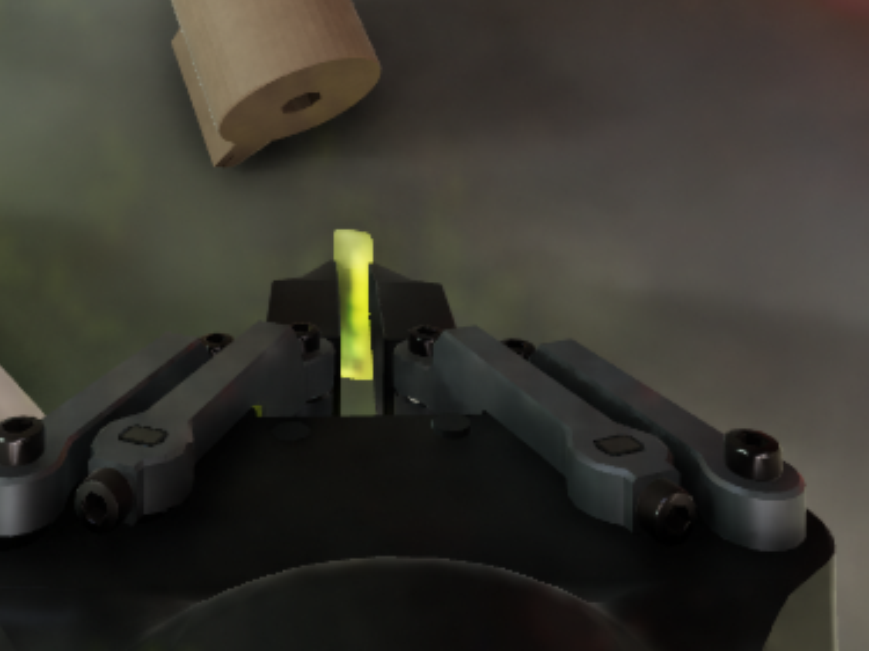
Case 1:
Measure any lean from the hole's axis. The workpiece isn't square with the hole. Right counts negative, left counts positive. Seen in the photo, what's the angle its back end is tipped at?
22°

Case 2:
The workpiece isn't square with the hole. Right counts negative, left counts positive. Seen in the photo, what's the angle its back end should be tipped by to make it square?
-22°

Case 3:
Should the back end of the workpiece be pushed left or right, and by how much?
Right, 22°

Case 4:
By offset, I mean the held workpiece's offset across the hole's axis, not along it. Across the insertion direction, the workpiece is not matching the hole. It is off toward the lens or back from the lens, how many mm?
Toward the lens, 3.0 mm.

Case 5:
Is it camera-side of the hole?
Yes.

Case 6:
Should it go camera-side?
No.
